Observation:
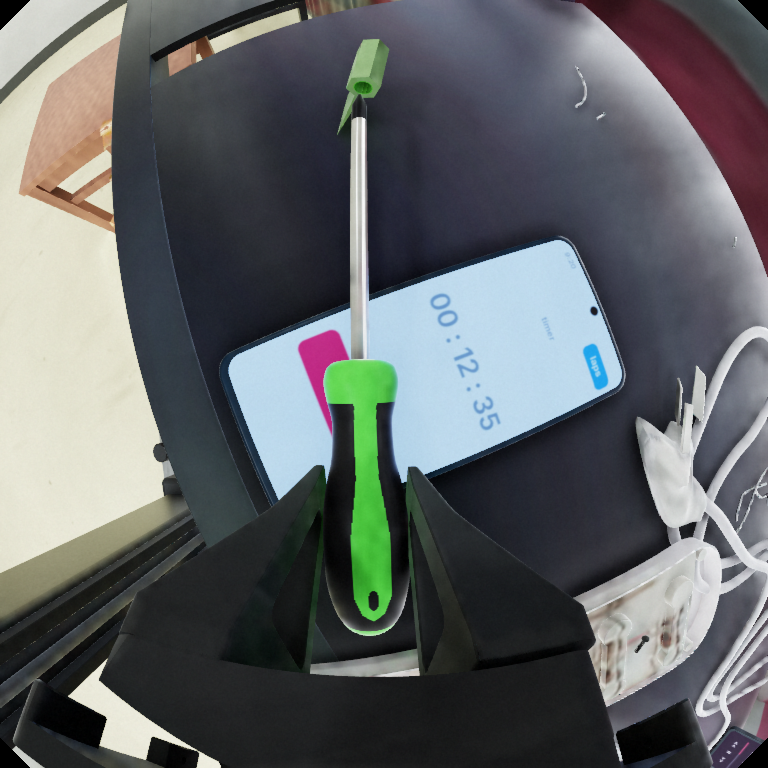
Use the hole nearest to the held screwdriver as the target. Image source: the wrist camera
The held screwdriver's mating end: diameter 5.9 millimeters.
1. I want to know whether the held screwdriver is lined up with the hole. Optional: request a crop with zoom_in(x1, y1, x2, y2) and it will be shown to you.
zoom_in(320, 50, 420, 150)
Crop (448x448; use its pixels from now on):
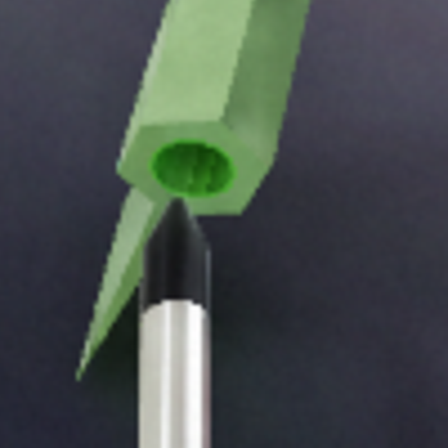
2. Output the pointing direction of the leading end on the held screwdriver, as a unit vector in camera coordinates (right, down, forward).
[-0.02, -1.00, 0.01]
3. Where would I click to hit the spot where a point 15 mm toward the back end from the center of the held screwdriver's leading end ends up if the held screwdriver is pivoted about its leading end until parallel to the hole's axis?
(149, 313)
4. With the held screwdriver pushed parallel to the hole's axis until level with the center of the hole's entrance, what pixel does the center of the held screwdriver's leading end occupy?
(190, 152)
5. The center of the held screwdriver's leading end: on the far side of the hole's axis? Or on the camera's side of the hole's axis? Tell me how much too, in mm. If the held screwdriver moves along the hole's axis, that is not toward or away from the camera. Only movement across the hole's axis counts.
2.2 mm to the camera's side
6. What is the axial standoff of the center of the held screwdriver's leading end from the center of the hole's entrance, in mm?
7.5
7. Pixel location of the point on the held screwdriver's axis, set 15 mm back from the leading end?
(175, 314)
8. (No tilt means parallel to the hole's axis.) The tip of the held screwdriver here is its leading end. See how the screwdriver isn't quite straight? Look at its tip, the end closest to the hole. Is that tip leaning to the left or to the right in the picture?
Left
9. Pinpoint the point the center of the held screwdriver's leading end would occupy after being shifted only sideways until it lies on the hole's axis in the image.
(179, 219)
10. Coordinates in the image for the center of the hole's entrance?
(192, 169)
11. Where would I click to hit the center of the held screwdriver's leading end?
(176, 202)
